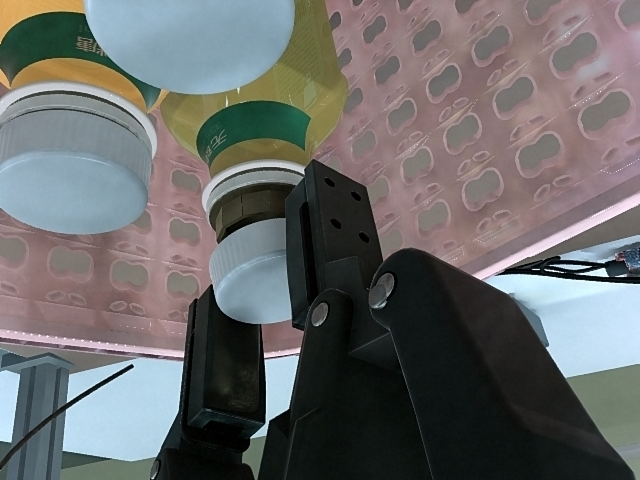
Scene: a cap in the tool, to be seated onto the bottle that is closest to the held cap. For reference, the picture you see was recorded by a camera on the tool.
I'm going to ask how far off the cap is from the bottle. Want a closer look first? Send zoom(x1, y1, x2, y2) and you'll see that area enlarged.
zoom(160, 130, 350, 320)
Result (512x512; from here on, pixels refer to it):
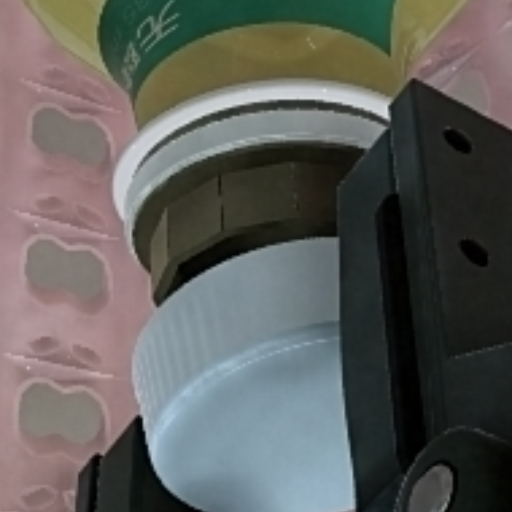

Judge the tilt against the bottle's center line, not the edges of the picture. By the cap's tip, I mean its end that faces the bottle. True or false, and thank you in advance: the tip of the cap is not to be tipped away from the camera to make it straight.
True

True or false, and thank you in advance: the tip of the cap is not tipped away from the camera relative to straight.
False

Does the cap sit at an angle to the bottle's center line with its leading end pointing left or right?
left

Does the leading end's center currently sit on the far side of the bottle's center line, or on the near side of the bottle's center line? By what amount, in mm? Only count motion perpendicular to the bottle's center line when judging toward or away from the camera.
2.7 mm to the near side

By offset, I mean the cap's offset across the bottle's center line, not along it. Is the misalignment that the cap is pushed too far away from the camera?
No
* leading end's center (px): (298, 347)
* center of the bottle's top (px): (291, 293)
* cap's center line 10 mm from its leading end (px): (315, 415)
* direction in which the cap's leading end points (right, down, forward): [-0.25, -0.76, 0.60]
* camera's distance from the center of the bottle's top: 18.4 cm
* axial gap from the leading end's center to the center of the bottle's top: 8.8 mm
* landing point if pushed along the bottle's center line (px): (291, 282)
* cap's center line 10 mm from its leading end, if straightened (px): (306, 424)
